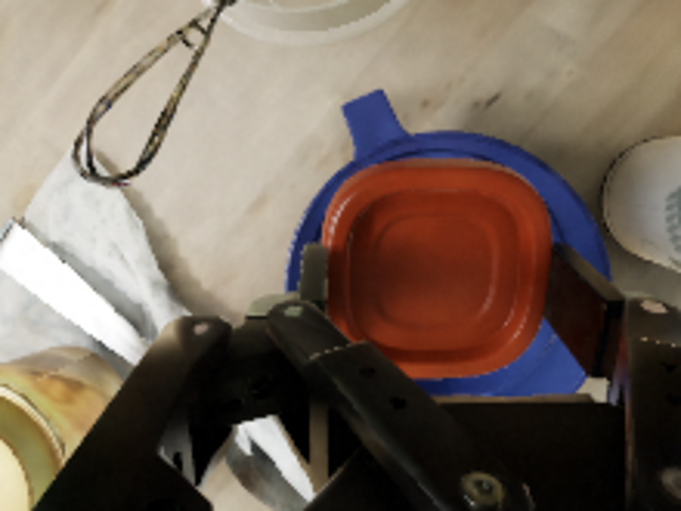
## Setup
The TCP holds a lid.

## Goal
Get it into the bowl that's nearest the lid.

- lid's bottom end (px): (432, 267)
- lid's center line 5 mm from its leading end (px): (435, 274)
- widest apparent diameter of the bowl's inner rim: 316 px
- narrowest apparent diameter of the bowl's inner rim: 304 px
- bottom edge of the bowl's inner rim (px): (442, 446)
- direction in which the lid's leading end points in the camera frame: [-0.02, -0.26, 0.97]

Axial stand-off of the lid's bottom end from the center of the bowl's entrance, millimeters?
Can't tell exactly when looking along the axis: roughly 4 to 23 mm. A side view would settle it.
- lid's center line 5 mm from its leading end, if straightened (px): (433, 270)
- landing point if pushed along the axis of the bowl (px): (429, 260)

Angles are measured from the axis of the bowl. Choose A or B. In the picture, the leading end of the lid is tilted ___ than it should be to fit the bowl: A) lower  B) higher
B

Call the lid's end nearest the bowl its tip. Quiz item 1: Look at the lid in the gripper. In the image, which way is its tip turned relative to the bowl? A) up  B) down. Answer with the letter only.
A

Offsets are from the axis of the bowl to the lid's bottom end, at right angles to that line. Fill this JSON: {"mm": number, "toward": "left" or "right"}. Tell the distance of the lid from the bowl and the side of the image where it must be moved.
{"mm": 4.9, "toward": "right"}

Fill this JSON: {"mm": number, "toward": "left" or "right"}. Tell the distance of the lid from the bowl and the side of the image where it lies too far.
{"mm": 4.9, "toward": "left"}

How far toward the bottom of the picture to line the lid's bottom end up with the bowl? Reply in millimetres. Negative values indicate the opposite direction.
10.7

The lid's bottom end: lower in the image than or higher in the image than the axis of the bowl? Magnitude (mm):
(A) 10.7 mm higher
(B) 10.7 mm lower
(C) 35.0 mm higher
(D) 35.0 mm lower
A
